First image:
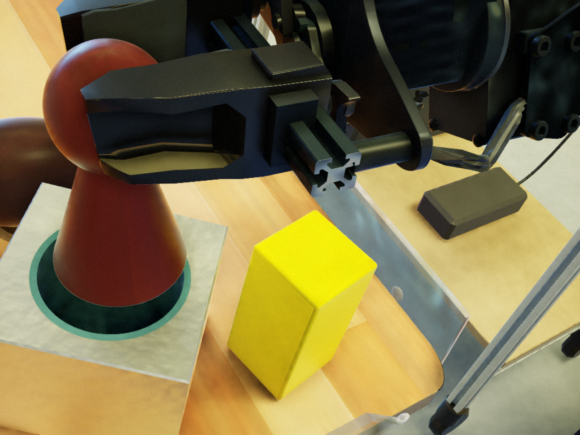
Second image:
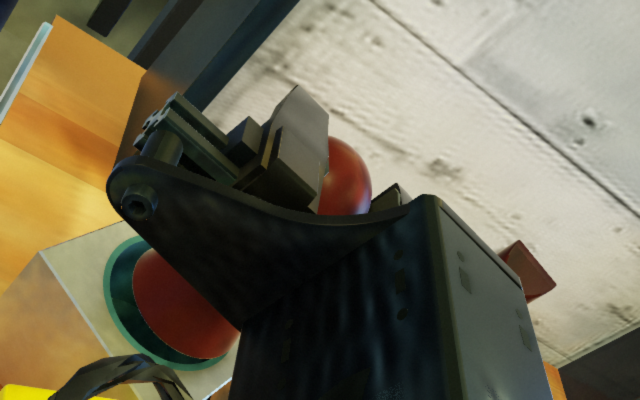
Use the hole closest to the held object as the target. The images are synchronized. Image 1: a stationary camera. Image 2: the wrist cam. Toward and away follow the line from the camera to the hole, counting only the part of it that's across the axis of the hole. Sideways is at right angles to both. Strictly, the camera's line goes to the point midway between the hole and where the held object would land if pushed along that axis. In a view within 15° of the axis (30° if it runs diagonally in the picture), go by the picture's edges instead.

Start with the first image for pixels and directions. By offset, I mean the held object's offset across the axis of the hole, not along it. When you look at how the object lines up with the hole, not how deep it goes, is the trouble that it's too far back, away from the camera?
Yes
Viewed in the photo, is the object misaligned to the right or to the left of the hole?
Right
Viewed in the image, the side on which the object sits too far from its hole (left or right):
Right
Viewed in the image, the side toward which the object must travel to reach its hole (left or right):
Left
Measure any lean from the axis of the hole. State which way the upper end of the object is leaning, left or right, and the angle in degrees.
Left, 5.1 degrees
